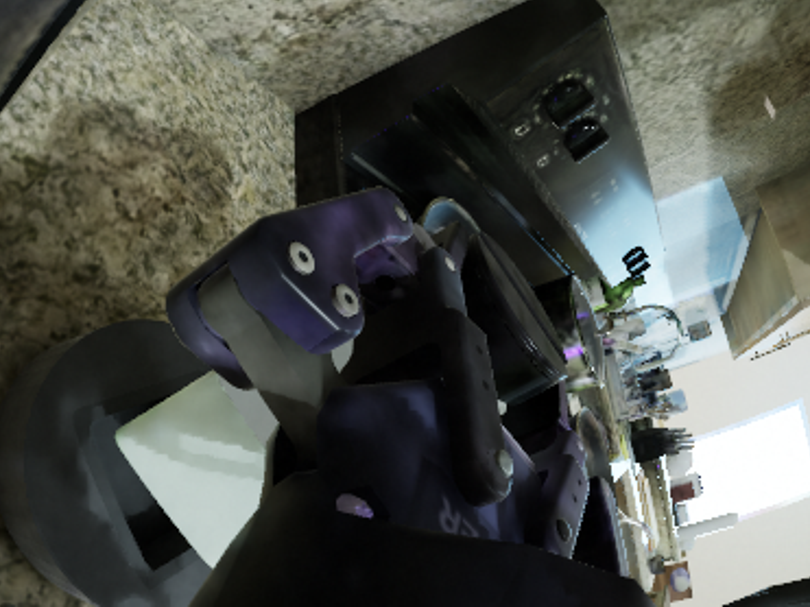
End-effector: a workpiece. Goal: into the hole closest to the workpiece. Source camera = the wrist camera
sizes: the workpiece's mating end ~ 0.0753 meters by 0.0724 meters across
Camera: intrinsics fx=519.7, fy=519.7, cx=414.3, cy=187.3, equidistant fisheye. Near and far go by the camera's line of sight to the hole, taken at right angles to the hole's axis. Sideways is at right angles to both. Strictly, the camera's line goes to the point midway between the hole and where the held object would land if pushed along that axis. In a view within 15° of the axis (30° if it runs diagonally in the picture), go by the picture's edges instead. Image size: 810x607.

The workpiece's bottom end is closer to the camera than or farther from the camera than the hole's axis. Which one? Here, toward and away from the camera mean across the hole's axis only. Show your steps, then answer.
Leading end at x=204, y=469, hole at x=174, y=474
Gap along the axis ≈ 31.5 mm
Pushed straight in, it lands at x=167, y=469
Its miss has a component of 6.8 px closer to the camera
Scale that way ≈ 1.55 px/mm
Offset = 6.8 / 1.55 = 4.4 mm
=> Closer

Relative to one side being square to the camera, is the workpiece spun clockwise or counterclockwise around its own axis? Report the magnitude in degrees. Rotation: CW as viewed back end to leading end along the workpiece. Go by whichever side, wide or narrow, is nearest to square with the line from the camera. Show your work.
Across its leading end, its midline runs from x=160, y=404 to x=251, y=529
Square to the camera, that would run from x=171, y=399 to x=242, y=537
So it's rolled about 12° counterclockwise
=> 12° counterclockwise

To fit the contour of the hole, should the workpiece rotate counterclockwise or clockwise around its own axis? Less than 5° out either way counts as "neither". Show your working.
Across its leading end, its midline runs from x=160, y=404 to x=251, y=529
Matched to the hole, that would run from x=167, y=400 to x=245, y=534
So it's rolled about 8° counterclockwise
=> Clockwise

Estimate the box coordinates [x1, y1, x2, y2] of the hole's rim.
[86, 383, 248, 573]

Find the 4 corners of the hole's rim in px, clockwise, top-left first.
x=86, y=422, x=199, y=383, x=248, y=510, x=151, y=573

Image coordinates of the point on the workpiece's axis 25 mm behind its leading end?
x=237, y=454

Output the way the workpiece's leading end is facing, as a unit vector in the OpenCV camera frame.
[-0.80, 0.56, 0.22]
